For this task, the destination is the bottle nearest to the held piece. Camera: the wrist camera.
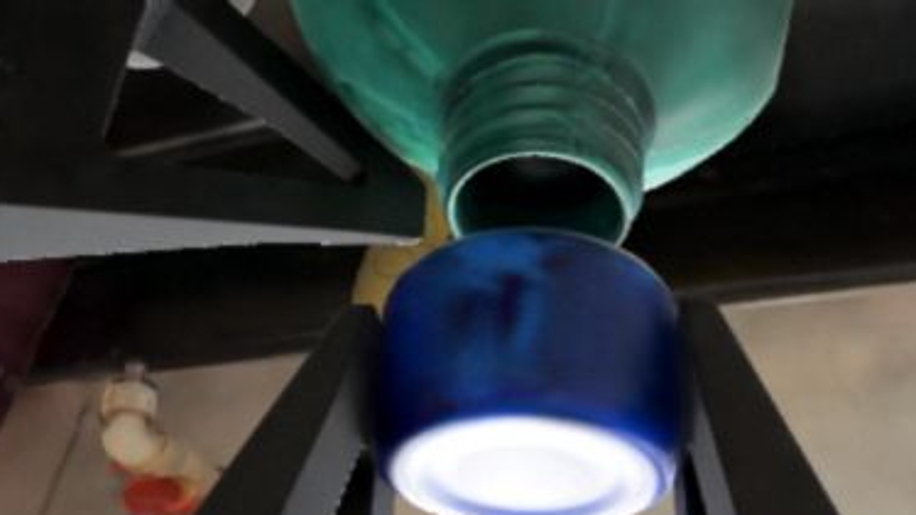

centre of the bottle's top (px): (537,219)
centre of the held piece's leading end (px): (529,324)
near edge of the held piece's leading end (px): (536,224)
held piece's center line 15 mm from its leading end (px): (525,436)
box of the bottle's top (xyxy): [442, 148, 632, 277]
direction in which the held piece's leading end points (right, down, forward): [0.05, -0.83, 0.55]
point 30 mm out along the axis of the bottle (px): (525,404)
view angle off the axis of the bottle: 48.5°

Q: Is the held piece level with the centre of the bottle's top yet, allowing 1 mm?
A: no
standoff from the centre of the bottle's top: 2.31 cm
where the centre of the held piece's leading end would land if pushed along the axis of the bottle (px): (539,182)

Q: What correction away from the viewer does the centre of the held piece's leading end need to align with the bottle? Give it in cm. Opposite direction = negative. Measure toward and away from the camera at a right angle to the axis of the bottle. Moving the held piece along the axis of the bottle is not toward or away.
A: +0.74

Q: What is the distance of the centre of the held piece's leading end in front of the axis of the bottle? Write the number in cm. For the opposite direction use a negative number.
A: +0.74

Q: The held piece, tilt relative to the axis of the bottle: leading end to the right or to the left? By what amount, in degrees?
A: left, 1.3°

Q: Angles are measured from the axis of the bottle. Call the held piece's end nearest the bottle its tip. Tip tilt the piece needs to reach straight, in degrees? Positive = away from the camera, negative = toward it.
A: -2.0°

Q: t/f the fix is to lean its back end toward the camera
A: false
